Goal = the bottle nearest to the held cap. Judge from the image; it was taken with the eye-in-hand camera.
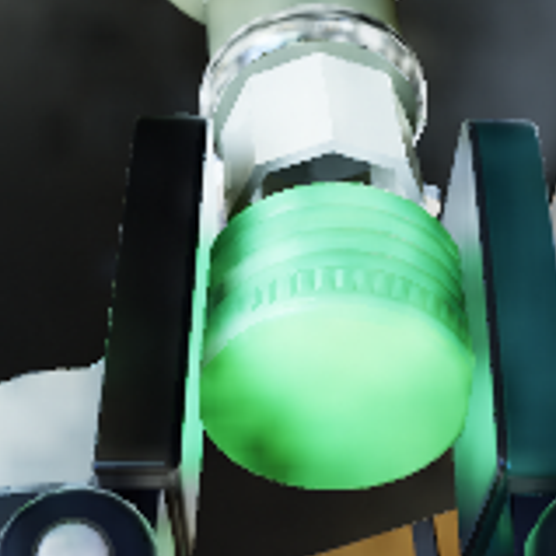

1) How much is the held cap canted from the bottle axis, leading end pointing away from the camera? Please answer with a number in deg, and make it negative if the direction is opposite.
+7

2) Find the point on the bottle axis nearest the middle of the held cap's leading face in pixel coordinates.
[333, 265]

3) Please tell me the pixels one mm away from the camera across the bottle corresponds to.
7.0

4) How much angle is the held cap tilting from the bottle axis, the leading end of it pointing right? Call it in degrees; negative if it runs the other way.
+3

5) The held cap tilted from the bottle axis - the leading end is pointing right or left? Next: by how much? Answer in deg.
right, 3 deg

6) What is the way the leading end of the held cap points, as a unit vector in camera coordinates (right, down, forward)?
[0.04, -0.65, 0.76]

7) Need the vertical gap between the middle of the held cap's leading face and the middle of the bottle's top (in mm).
6.6 mm

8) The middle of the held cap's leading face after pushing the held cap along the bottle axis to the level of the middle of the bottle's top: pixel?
[326, 231]

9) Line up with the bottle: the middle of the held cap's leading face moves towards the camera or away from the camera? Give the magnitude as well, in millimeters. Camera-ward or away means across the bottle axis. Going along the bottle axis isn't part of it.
towards, 1.8 mm

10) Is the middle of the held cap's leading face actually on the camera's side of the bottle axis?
no

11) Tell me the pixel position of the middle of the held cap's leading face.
[332, 278]
